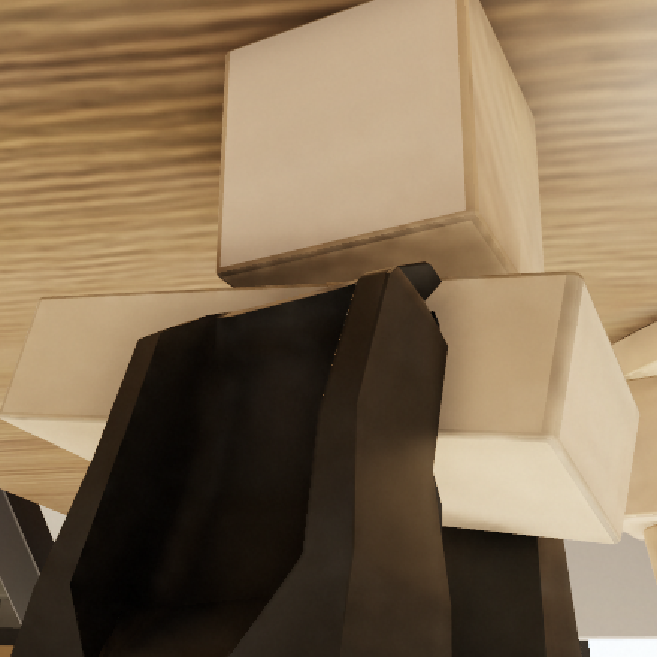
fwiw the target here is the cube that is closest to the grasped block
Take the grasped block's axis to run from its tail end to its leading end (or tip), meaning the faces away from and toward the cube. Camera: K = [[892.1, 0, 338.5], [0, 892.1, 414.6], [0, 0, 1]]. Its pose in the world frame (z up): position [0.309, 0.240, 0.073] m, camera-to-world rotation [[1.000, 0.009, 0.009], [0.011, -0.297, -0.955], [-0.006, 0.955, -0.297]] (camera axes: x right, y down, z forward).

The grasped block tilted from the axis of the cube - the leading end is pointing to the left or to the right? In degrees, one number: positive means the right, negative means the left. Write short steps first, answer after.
Leading end at (329,351)
10 mm back along its center line: (307,439)
If it were straight, that would be at (328,442)
The difference has a component of 21.0 px to the left
At about 9.7 px/mm, that's 21.0 / 9.7 = 2.2 mm
Its tail end leans asin(2.2 / 10) = 13° that way, so its leading end points to the right
Answer: 13

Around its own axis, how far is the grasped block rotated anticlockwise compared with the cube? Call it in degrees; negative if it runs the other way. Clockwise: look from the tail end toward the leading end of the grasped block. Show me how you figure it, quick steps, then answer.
Across its leading end, its midline runs from (120,352) to (619,351)
Matched to the cube, that would run from (115,348) to (621,356)
So it's rolled about 2° anticlockwise
Answer: 2

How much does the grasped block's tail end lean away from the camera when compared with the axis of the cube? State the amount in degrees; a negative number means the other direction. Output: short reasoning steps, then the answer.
If it were straight, the grasped block would be seen about 69° from end-on
It's seen about 68° from end-on
Its tail end leans 69 - 68 = 1° nearer to the camera, so its leading end points further from the camera
Answer: -1

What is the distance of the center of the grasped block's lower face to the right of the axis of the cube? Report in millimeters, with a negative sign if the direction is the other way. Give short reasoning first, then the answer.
Leading end at (329,351), cube at (389,301)
Gap along the axis ≈ 8.7 mm
Pushed straight on, it lands at (330,277)
Its miss has a component of 59.4 px to the left
Scale that way ≈ 8.87 px/mm
Offset = 59.4 / 8.87 = 6.7 mm
Answer: -6.7

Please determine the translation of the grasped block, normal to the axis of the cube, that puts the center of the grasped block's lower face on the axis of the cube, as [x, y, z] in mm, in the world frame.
[6.9, -6.2, 0.0]

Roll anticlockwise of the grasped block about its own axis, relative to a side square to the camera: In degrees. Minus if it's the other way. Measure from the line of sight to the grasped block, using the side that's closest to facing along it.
34

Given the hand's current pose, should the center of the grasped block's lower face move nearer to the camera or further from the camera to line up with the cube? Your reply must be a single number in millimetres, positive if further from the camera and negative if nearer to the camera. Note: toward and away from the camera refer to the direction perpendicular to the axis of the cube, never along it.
6.5

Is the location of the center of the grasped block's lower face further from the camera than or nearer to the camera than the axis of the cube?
Nearer

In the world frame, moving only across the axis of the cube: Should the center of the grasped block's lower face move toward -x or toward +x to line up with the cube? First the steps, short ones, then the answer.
Move to the right ≈ 6.7 mm, along [1.00, 0.04, 0.00]
Move further from the camera ≈ 6.5 mm, along [0.04, -1.00, 0.00]
x: 6.7 × 1.0 + 6.5 × 0.04 = 7.0 mm
Answer: +x

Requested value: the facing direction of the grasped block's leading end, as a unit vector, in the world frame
[0.22, -0.03, -0.98]
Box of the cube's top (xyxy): [207, 213, 551, 362]
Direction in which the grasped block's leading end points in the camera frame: [0.22, -0.92, 0.32]
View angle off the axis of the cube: 65°
